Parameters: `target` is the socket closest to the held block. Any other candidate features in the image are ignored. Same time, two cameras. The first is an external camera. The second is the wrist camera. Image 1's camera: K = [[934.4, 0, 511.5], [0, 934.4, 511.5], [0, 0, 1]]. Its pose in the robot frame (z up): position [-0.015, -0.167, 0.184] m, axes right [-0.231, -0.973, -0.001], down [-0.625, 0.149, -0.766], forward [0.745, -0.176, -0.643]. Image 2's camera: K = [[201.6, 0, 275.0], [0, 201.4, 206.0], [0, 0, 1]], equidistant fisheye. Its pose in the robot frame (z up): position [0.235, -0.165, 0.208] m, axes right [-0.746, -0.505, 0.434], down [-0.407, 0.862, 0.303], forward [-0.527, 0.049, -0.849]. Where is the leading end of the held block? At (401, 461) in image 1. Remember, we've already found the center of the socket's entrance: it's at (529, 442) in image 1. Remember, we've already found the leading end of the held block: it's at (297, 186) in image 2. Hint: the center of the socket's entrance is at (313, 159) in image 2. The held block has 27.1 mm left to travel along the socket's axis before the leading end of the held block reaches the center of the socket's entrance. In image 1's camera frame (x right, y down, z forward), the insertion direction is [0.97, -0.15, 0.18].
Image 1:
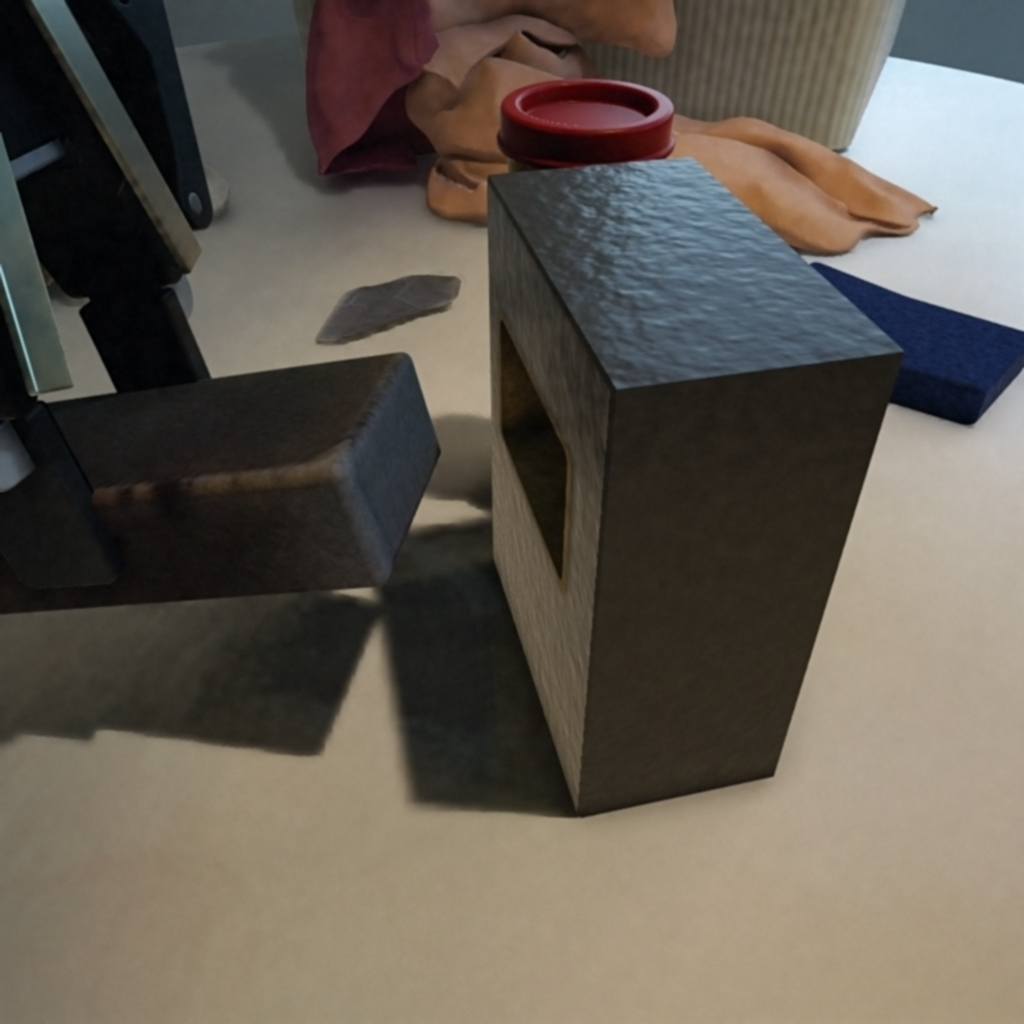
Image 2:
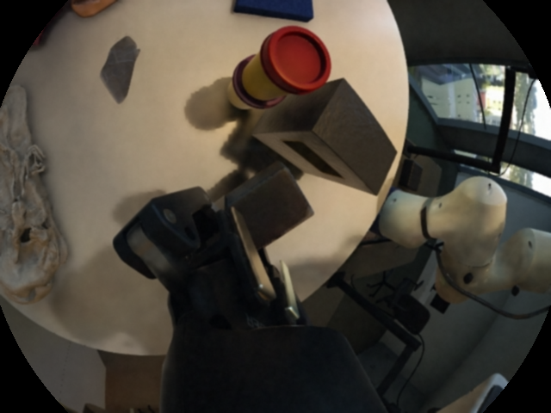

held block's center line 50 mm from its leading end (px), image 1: (190, 484)
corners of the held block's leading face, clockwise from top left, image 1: (413, 348), (446, 453), (387, 590), (342, 472)
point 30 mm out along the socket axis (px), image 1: (387, 462)
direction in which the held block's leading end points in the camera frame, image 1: [0.96, -0.09, -0.27]
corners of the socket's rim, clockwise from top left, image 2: (281, 140), (301, 141), (343, 178), (321, 172)
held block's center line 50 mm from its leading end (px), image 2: (248, 219)
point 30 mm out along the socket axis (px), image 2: (295, 189)
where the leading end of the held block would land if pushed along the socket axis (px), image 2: (313, 159)
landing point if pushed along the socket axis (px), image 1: (529, 443)

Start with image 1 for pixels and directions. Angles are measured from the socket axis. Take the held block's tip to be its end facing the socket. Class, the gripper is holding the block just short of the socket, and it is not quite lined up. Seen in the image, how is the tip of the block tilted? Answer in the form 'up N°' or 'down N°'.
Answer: down 1.6°

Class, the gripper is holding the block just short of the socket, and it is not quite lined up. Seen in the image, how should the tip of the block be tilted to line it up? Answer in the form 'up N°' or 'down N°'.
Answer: up 1.6°

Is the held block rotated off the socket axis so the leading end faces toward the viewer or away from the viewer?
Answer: toward

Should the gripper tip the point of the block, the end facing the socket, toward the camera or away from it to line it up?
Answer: Away from it

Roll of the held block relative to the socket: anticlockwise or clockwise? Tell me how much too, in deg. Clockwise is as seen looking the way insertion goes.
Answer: anticlockwise, 6.6°

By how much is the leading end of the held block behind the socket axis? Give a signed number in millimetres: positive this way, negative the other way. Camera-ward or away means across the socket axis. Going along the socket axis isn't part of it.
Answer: 0.0
